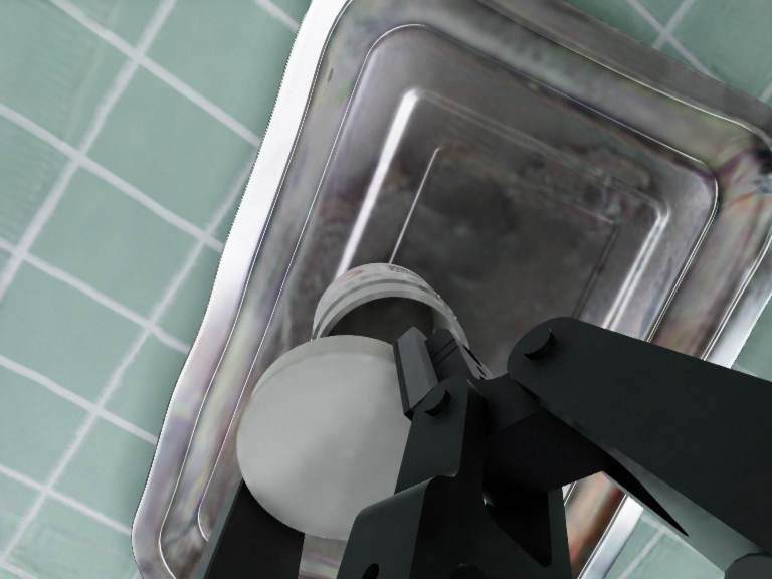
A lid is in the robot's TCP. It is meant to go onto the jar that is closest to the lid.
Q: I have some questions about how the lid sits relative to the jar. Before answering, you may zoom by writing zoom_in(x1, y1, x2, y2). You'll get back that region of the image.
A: zoom_in(130, 109, 600, 579)
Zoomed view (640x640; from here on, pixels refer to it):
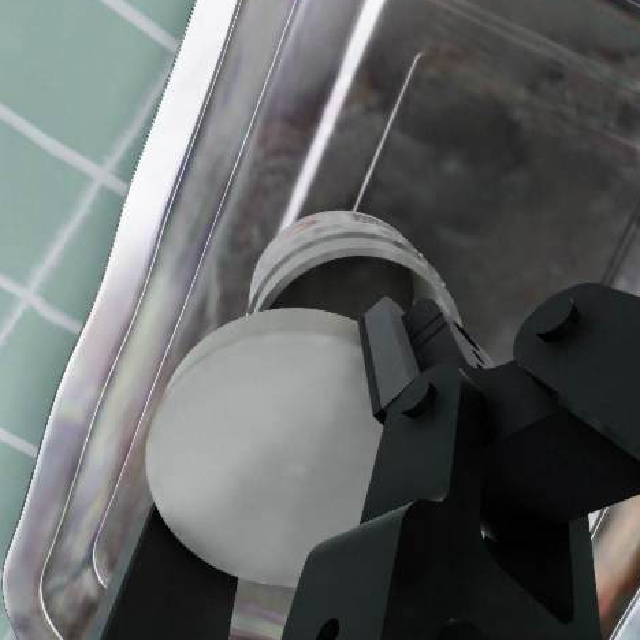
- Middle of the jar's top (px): [358, 353]
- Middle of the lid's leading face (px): [295, 433]
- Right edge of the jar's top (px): [464, 333]
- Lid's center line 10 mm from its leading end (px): [293, 463]
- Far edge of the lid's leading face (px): [318, 543]
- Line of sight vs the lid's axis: 32°
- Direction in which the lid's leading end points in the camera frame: [-0.04, -0.27, 0.96]
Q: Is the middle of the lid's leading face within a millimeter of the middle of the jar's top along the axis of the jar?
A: No
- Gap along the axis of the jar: 0.0089 m
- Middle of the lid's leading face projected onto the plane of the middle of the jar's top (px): [294, 412]
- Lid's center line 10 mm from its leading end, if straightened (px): [297, 459]
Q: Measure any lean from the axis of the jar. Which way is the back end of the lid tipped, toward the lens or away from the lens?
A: Away from the lens
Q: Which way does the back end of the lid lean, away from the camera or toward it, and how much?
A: Away from the camera, 3 degrees.
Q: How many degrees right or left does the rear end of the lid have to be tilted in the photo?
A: 5° right.
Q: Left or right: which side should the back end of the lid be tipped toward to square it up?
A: Right
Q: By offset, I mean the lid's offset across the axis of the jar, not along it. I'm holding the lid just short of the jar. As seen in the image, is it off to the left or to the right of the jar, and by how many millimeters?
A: To the left, 15.4 mm
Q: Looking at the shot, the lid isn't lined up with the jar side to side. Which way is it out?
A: Left
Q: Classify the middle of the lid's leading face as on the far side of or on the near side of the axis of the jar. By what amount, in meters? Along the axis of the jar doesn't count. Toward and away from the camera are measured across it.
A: Far side, 0.0103 m
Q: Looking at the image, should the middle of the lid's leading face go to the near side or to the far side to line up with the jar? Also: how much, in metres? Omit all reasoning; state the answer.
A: Near side, 0.0103 m
